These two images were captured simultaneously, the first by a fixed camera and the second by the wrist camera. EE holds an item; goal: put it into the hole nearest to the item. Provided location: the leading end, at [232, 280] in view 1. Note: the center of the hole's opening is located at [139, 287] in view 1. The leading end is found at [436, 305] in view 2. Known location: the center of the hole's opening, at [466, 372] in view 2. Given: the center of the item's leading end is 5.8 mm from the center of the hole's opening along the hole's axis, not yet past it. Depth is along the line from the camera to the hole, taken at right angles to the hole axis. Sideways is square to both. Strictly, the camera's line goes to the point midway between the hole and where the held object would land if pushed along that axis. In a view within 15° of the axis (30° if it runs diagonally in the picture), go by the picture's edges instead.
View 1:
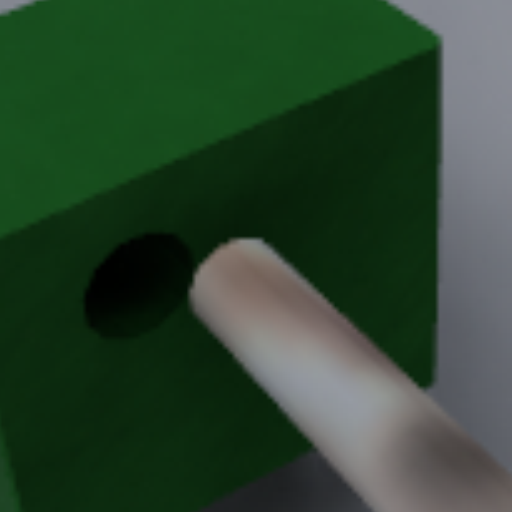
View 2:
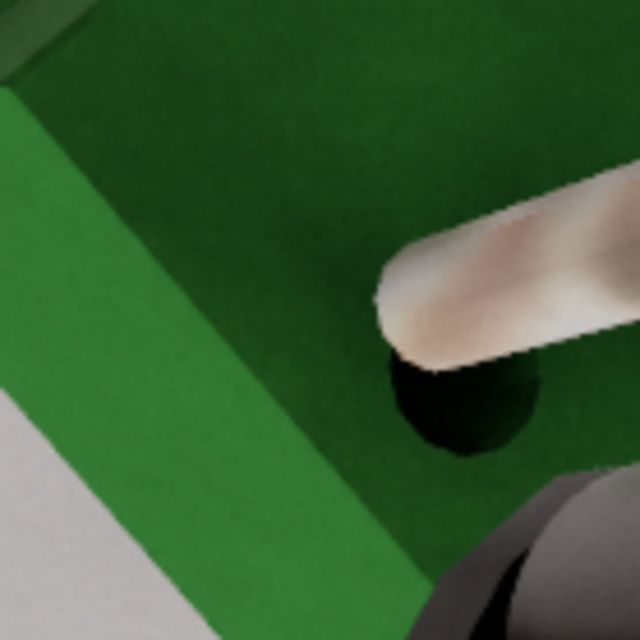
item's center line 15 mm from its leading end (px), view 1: [334, 383]
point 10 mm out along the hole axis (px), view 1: [200, 351]
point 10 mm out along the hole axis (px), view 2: [543, 350]
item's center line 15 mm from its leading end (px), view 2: [560, 266]
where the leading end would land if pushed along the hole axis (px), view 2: [392, 318]
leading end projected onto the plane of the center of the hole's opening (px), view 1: [196, 245]
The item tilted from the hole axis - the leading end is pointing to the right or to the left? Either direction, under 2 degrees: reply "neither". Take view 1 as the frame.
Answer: neither
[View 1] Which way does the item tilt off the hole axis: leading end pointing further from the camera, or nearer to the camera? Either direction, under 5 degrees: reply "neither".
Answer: neither
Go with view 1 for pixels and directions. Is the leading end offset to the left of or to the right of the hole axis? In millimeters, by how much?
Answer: 6 mm right
